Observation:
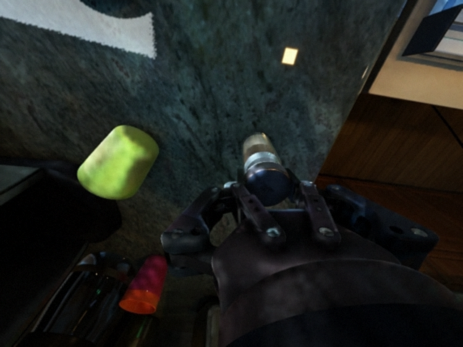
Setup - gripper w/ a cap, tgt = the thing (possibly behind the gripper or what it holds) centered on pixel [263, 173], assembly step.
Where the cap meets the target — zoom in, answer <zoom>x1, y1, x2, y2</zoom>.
<zoom>210, 120, 310, 220</zoom>
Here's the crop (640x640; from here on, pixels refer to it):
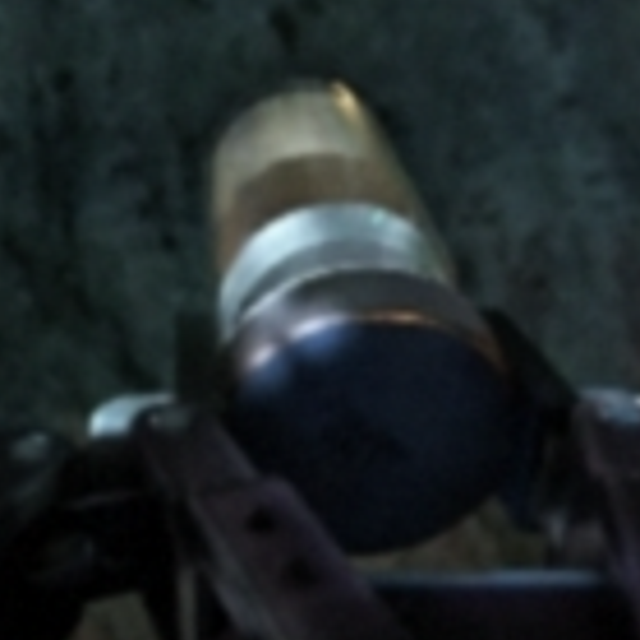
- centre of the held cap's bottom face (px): (351, 392)
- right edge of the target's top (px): (460, 308)
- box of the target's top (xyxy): [223, 233, 460, 435]
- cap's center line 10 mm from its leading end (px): (362, 427)
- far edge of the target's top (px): (365, 432)
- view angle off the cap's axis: 33.5°
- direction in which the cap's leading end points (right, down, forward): [0.03, -0.49, 0.87]
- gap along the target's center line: 12 mm
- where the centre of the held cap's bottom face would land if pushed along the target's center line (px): (340, 351)
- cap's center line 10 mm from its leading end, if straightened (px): (361, 429)
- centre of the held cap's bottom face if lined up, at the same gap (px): (351, 380)
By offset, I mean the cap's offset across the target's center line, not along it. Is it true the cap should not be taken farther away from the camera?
Yes
